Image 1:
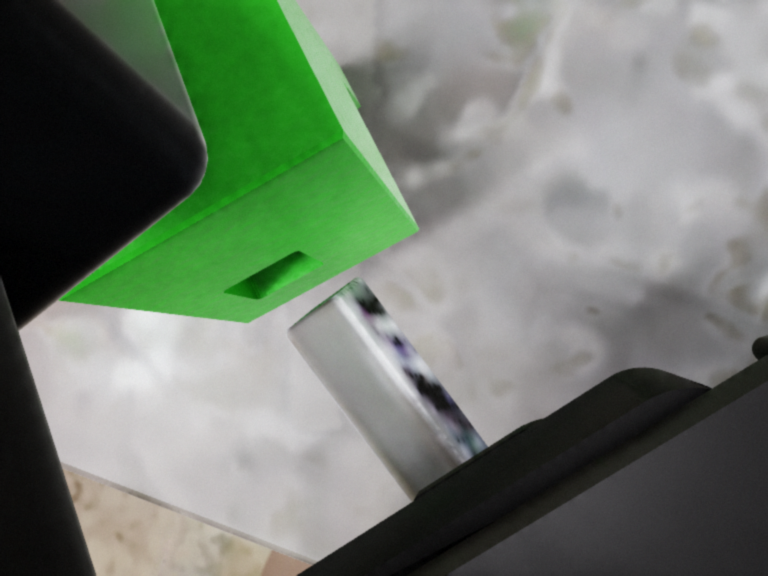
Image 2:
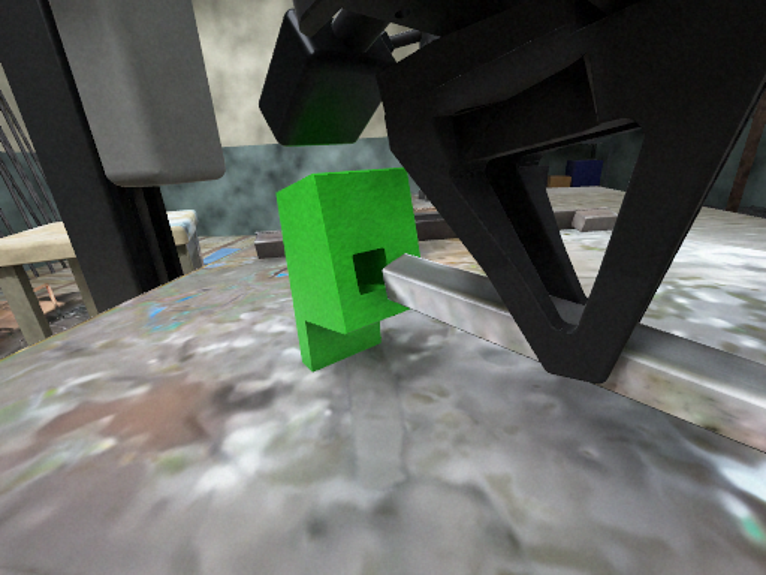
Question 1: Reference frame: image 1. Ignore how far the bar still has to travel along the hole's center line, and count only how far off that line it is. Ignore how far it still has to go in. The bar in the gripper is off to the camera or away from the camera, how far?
Away from the camera, 1.7 mm.
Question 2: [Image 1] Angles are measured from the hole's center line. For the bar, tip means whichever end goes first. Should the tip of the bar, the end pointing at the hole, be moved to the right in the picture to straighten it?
Yes
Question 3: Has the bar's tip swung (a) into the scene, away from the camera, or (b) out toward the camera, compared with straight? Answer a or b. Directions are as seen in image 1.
b
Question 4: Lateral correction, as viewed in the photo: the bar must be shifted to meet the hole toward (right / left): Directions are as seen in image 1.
Left
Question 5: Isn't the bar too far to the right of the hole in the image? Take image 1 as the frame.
Yes
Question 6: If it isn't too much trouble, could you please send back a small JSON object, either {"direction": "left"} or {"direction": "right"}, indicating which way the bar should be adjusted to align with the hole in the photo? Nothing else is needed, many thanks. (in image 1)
{"direction": "left"}
